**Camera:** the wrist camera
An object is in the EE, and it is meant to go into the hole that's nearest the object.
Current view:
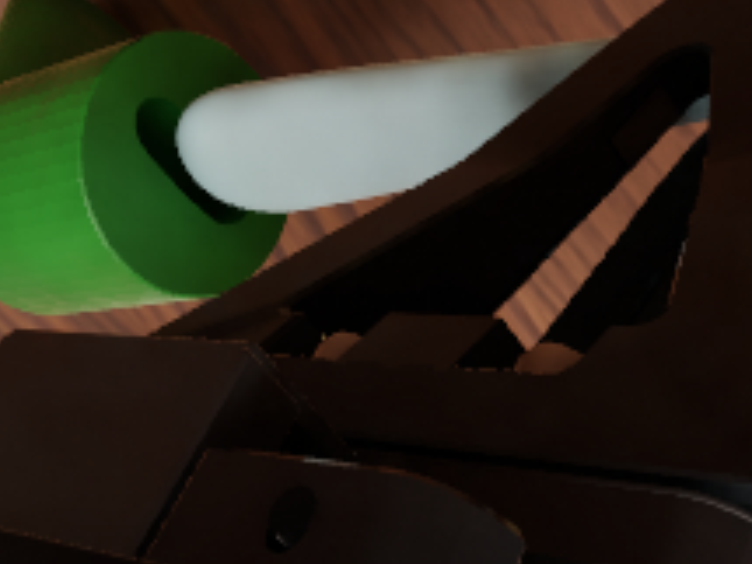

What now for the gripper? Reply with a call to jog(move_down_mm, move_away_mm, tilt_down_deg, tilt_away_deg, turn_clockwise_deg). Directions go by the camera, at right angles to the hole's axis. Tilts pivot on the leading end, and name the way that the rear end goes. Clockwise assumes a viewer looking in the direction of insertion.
jog(0.1, 0.3, -2, -10, 0)

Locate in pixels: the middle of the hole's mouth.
(193, 161)

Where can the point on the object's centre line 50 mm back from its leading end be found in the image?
(493, 111)

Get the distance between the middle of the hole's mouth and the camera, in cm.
21.1 cm

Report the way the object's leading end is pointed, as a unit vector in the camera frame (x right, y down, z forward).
[-0.81, 0.18, 0.56]

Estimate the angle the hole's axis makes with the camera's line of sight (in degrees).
38.6 deg

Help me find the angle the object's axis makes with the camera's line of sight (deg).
48.5 deg

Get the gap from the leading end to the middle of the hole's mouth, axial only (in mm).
0.2 mm

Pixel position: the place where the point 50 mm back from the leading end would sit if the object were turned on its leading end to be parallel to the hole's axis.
(449, 104)

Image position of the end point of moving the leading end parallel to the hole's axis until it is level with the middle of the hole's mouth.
(191, 161)
